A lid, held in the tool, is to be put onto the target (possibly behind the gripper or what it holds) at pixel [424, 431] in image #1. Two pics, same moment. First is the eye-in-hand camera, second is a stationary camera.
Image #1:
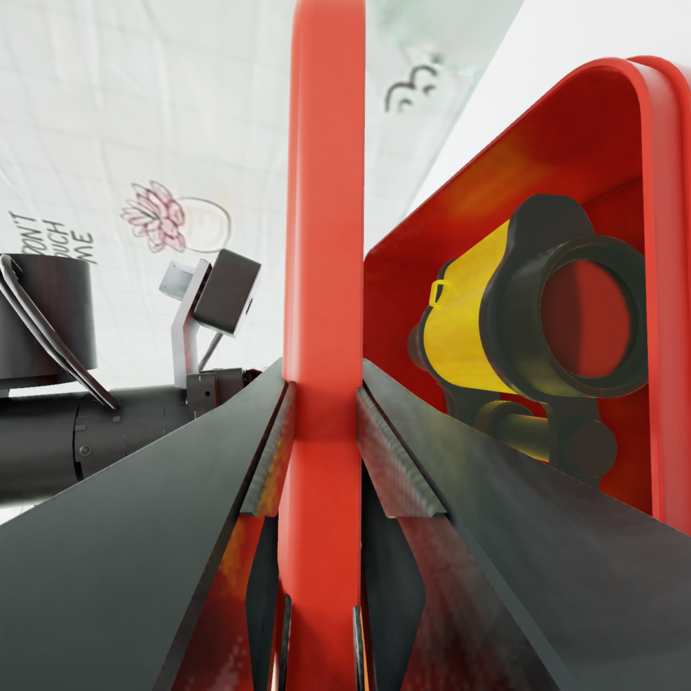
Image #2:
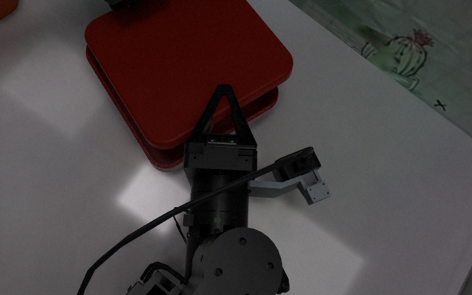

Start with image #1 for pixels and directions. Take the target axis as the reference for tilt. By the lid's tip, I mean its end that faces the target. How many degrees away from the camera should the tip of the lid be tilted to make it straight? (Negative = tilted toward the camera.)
15°

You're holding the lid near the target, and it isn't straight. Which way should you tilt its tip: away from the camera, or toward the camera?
away

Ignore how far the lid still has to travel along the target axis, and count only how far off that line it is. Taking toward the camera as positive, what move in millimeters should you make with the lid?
8.1 mm

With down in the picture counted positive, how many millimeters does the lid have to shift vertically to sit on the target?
9.3 mm
